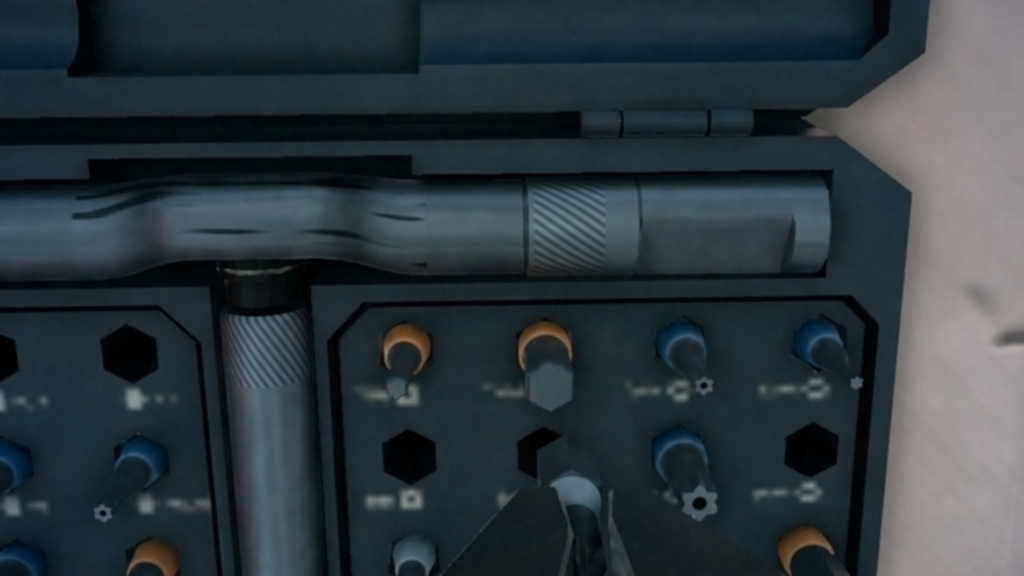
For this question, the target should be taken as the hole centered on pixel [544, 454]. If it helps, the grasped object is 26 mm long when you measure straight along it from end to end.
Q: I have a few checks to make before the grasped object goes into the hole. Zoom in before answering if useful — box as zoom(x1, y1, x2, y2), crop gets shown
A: zoom(370, 196, 750, 576)
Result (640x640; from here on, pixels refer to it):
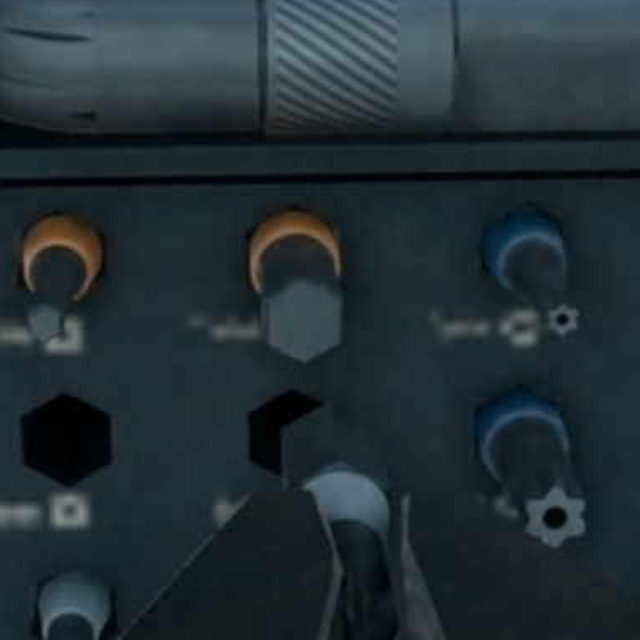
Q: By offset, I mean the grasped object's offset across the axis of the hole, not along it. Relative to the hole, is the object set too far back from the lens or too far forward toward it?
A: Too far forward toward the lens, 7.5 mm.
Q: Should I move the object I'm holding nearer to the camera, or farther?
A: I should move it farther.
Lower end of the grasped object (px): (328, 448)
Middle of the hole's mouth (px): (294, 435)
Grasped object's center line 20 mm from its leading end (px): (353, 602)
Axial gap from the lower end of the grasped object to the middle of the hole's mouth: 19.2 mm
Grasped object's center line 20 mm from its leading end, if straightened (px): (353, 599)
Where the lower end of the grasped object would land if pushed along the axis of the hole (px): (311, 344)
